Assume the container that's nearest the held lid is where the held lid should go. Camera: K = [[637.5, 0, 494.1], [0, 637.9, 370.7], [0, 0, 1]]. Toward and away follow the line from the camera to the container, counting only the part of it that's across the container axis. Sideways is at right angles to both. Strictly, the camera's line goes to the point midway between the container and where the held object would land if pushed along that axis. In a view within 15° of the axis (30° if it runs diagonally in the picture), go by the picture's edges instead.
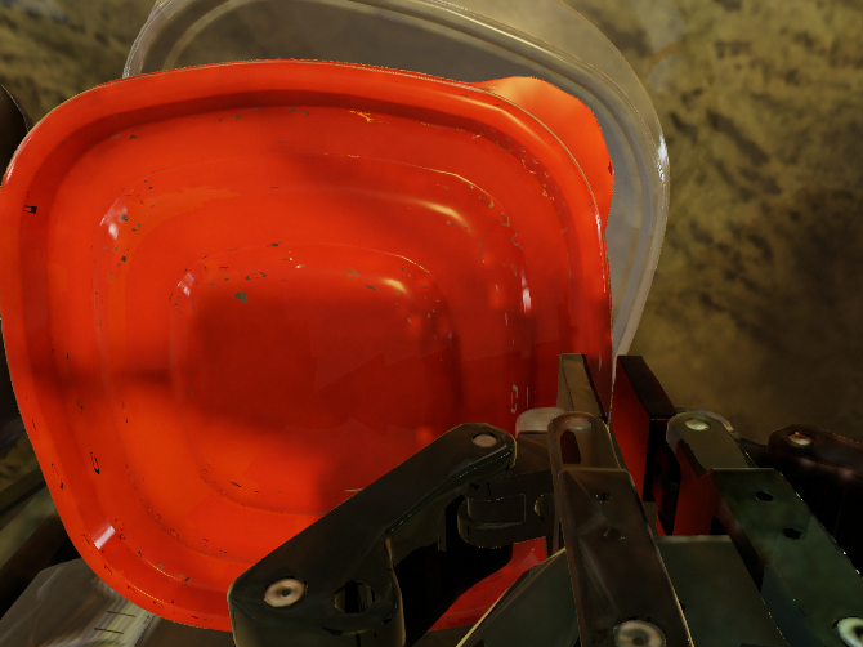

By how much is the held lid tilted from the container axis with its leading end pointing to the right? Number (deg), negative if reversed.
3
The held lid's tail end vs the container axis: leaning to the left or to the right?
left
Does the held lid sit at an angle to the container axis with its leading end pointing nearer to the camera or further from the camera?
further
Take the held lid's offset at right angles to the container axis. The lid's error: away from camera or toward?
Away from the camera.
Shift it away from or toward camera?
Toward
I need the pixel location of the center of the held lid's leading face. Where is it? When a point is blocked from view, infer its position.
(333, 373)
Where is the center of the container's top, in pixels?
(378, 290)
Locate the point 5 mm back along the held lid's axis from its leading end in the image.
(329, 379)
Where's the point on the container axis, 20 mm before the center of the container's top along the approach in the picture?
(367, 313)
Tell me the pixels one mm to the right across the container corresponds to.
3.5
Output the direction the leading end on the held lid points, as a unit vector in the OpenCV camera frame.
[-0.02, -0.31, 0.95]
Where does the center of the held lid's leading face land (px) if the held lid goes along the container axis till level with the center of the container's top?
(346, 347)
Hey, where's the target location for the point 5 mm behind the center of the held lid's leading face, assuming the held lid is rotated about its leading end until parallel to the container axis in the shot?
(330, 380)
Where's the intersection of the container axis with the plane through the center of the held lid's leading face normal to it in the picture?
(367, 311)
